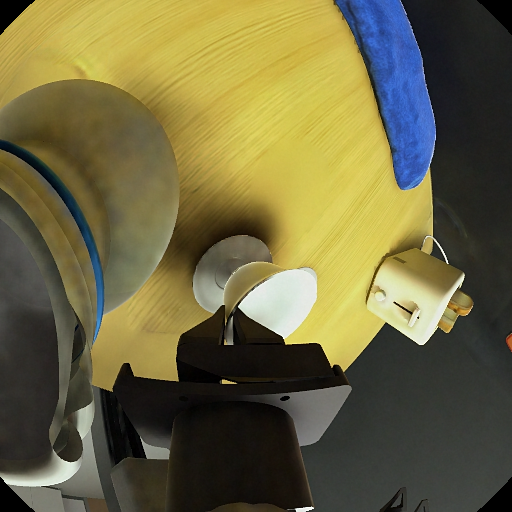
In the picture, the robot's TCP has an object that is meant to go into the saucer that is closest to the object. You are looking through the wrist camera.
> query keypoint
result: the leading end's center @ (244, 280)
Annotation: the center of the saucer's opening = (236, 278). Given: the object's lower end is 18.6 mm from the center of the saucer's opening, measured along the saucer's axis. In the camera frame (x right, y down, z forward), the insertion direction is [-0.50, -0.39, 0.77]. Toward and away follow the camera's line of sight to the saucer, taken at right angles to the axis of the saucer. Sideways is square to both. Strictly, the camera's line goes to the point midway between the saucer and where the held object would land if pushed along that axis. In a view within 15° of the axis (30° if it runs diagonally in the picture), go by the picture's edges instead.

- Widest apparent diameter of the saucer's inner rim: 82 px
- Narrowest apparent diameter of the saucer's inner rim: 64 px
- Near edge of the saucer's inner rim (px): (211, 252)
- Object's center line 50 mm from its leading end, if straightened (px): (274, 309)
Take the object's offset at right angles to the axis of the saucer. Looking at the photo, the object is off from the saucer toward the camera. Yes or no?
Yes
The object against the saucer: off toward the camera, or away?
toward the camera
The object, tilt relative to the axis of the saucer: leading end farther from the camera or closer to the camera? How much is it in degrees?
Closer, 5°
